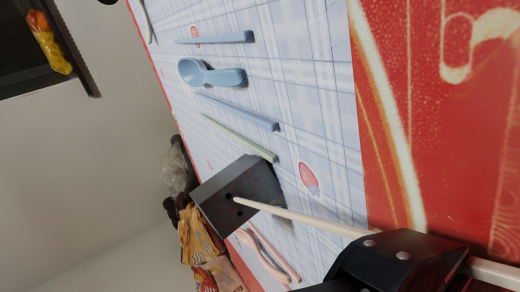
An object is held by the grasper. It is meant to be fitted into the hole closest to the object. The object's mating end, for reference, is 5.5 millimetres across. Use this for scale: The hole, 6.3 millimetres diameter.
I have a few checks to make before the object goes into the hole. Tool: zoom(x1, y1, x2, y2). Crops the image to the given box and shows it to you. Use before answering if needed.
zoom(200, 140, 300, 240)
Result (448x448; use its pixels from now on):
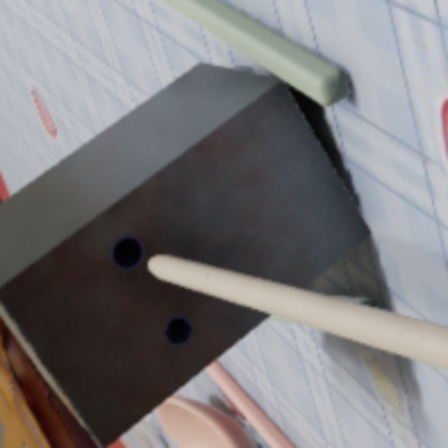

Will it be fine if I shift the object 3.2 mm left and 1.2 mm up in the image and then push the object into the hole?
Not yet. Tilt the object's rear end 12 degrees left and 3 degrees down in the image, pivoting on its leading end. Then make that move, and guide it straight in.
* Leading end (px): (151, 263)
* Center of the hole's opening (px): (127, 252)
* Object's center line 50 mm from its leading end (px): (295, 304)
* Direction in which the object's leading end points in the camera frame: [-0.59, 0.00, 0.81]
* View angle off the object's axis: 32 degrees
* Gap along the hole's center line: 6.0 mm
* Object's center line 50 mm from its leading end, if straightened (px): (244, 326)
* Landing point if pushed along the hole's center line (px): (142, 257)
